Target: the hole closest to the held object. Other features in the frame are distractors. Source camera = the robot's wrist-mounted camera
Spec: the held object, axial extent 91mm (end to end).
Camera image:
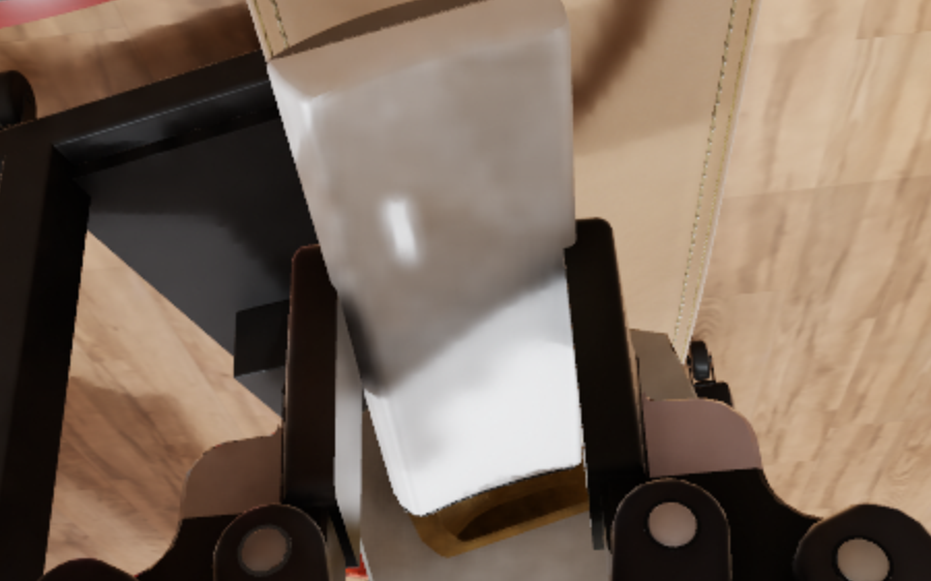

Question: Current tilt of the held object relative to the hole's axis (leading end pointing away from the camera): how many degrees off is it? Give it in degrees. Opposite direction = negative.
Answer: -8

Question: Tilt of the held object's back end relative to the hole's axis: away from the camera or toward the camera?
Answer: away

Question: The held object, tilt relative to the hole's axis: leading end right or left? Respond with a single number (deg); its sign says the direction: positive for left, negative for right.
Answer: -1

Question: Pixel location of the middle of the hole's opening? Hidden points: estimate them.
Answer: [535, 478]

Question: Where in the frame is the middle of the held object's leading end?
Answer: [489, 474]

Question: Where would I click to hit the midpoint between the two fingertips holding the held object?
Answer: [458, 273]

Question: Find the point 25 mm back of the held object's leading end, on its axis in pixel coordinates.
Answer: [475, 389]

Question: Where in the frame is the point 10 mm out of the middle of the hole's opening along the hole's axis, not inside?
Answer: [534, 454]

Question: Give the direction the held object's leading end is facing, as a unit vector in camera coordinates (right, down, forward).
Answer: [0.12, 0.61, 0.79]

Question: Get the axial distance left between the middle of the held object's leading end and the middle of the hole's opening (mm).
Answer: 5.8

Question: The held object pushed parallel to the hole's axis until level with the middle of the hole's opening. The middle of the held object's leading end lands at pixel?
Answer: [491, 487]
